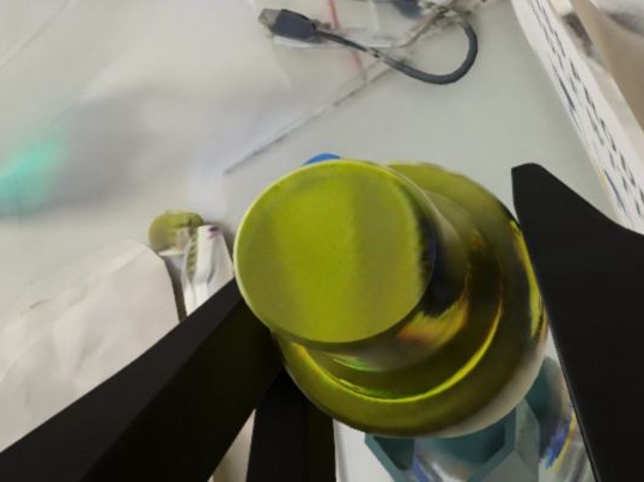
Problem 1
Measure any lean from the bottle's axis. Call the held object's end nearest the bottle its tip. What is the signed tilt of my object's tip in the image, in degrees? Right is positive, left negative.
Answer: -3.6°
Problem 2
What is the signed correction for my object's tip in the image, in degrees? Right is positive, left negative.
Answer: 3.6°
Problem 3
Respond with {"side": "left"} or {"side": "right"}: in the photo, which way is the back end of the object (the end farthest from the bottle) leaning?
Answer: {"side": "right"}
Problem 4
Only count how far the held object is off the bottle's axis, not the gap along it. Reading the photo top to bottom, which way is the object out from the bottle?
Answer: Toward the top
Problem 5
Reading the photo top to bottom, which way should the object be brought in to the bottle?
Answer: Toward the bottom
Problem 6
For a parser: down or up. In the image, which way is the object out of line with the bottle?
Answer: up
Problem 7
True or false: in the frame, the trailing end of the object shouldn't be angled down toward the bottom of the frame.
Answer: True
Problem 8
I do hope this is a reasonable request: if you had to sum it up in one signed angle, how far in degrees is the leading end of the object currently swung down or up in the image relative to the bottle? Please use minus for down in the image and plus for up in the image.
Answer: +14.6°
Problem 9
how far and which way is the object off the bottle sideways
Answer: 5.5 mm right
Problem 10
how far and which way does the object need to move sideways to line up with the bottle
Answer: 5.5 mm left
